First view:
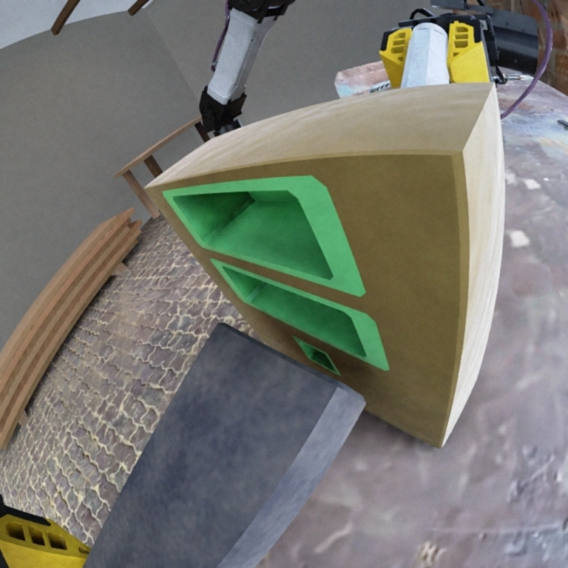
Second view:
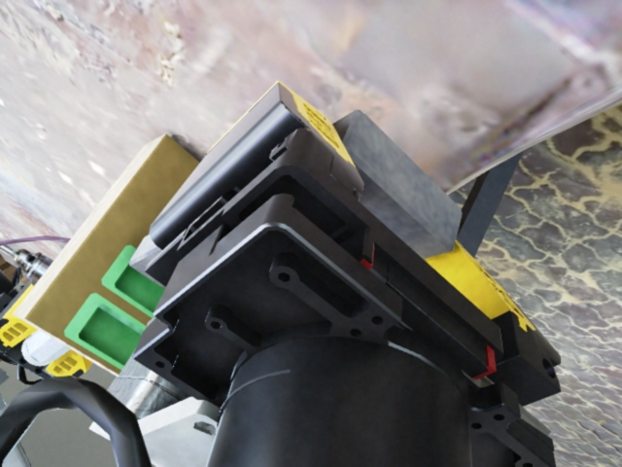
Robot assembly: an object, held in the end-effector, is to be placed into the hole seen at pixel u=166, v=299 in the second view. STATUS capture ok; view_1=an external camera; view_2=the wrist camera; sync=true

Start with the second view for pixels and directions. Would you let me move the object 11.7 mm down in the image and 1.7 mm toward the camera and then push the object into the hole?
Not yet. Swing the object's rear end 11° down in the image and 3° toward the camera, pivoting on its leading end. Then make that move, and push it straight in.
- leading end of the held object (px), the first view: (284, 356)
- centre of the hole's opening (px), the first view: (283, 306)
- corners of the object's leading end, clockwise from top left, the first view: (217, 318), (345, 383), (369, 399), (250, 339)
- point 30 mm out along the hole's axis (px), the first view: (220, 377)
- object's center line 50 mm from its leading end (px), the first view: (210, 478)
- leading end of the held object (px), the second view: (178, 279)
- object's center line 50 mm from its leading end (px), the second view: (222, 260)
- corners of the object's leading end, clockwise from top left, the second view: (144, 236), (224, 291), (210, 320), (126, 264)
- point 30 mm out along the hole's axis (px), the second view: (186, 301)
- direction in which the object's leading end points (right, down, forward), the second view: [-0.62, 0.25, 0.74]
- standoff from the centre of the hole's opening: 11.4 mm
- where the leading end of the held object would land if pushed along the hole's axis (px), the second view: (170, 279)
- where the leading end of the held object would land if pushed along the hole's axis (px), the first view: (306, 330)
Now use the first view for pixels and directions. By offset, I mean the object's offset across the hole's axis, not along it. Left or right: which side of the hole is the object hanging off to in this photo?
right
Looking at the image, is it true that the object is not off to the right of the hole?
No
